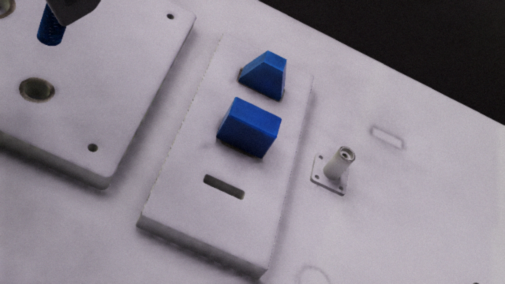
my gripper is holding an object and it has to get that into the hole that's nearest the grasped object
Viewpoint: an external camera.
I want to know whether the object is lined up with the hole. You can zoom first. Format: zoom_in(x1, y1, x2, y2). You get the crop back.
zoom_in(0, 0, 160, 160)
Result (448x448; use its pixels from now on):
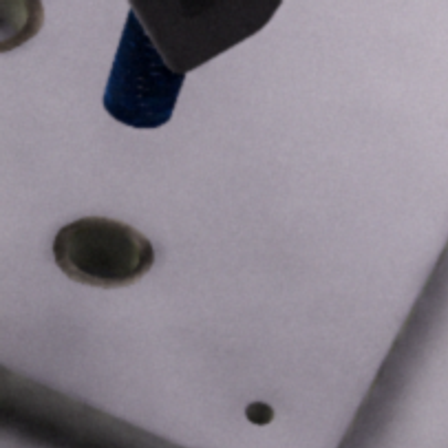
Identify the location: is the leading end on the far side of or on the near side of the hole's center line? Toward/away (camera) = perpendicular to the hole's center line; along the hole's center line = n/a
near side
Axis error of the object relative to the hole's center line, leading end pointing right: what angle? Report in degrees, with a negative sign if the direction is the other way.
-5
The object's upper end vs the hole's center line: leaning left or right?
right
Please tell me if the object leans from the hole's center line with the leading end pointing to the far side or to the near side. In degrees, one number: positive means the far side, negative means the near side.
-2
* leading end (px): (137, 106)
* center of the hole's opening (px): (103, 251)
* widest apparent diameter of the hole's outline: 74 px
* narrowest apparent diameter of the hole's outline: 51 px
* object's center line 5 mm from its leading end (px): (147, 76)
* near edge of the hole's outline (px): (98, 277)
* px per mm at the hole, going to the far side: 5.5
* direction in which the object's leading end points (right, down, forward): [-0.46, 0.60, 0.65]
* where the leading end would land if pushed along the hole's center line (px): (106, 261)
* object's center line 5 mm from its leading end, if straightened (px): (143, 76)
